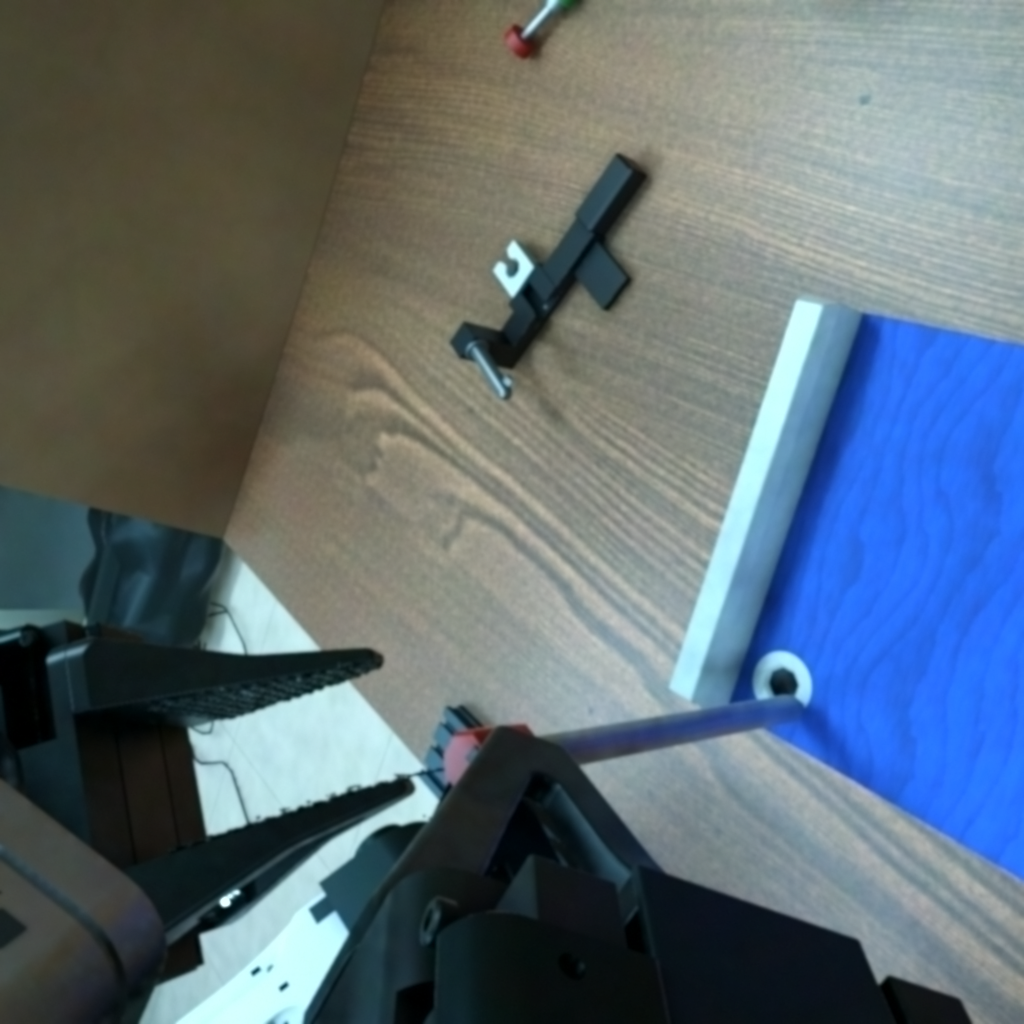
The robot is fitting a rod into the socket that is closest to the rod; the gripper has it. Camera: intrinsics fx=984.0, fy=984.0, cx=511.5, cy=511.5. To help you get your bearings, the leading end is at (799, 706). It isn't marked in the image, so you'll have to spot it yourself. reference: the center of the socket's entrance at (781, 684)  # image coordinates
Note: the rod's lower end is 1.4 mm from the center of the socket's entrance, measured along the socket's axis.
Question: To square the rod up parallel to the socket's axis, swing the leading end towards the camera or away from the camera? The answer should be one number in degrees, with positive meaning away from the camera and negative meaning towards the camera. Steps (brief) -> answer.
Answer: Leading end at (799, 706)
50 mm back along its center line: (692, 726)
If it were straight, that would be at (689, 722)
The difference has a component of 2.4 px towards the camera
At about 3.46 px/mm, that's 2.4 / 3.46 = 0.7 mm
Its back end leans asin(0.7 / 50) = 1° that way, so its leading end points away from the camera
Answer: -1
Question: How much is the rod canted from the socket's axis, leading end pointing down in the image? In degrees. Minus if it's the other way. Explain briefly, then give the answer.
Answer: Leading end at (799, 706)
50 mm back along its center line: (692, 726)
If it were straight, that would be at (689, 722)
The difference has a component of 3.8 px down in the image
At about 4.38 px/mm, that's 3.8 / 4.38 = 0.9 mm
Its back end leans asin(0.9 / 50) = 1° that way, so its leading end points up in the image
Answer: -1
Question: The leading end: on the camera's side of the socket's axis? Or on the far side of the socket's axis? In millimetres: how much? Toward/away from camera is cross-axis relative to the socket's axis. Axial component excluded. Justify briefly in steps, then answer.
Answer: Leading end at (799, 706), socket at (781, 684)
Gap along the axis ≈ 1.4 mm
Pushed straight in, it lands at (801, 706)
Its miss has a component of 16.1 px towards the camera
Scale that way ≈ 3.24 px/mm
Offset = 16.1 / 3.24 = 5.0 mm
Answer: 5.0 mm to the camera's side
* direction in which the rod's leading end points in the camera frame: [0.71, 0.05, 0.70]
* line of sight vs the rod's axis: 30°
